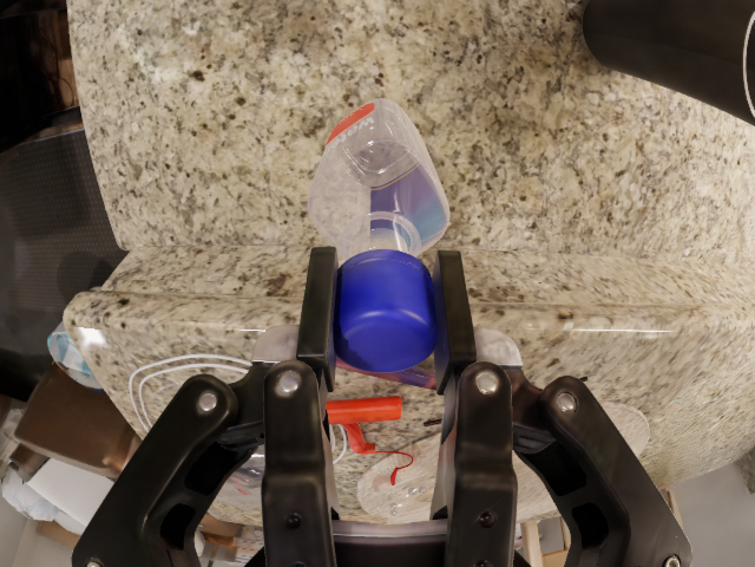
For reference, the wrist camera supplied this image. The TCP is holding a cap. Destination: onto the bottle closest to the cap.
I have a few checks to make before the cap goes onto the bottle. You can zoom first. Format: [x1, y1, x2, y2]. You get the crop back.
[250, 140, 480, 370]
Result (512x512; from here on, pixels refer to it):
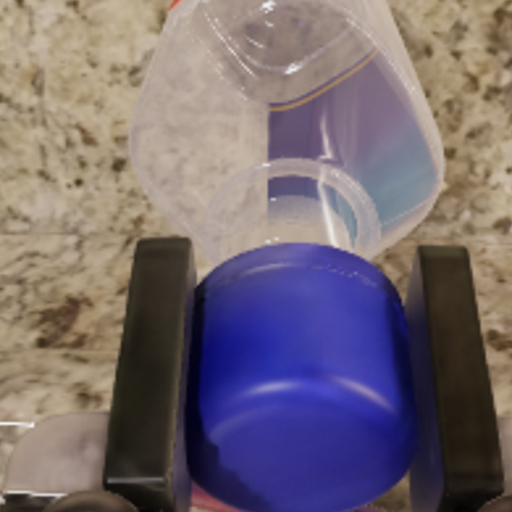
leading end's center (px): (294, 325)
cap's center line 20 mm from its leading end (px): (298, 442)
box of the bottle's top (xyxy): [218, 235, 368, 357]
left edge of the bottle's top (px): (217, 301)
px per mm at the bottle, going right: 6.0
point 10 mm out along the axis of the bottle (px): (293, 337)
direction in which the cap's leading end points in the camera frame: [-0.01, -0.72, 0.70]
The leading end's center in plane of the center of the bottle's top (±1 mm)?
no
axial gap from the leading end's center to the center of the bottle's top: 21.6 mm
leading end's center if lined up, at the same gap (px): (295, 387)
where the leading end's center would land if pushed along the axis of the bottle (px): (292, 241)
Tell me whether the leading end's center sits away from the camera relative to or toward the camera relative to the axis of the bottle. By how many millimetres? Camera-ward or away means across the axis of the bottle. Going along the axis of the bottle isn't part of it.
toward, 11.5 mm
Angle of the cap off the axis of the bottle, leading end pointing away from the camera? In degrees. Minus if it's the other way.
-8
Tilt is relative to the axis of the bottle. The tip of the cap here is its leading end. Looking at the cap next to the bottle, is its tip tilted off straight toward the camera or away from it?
Its tip is tilted off toward the camera.
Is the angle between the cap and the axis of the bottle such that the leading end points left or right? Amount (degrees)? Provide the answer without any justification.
0°
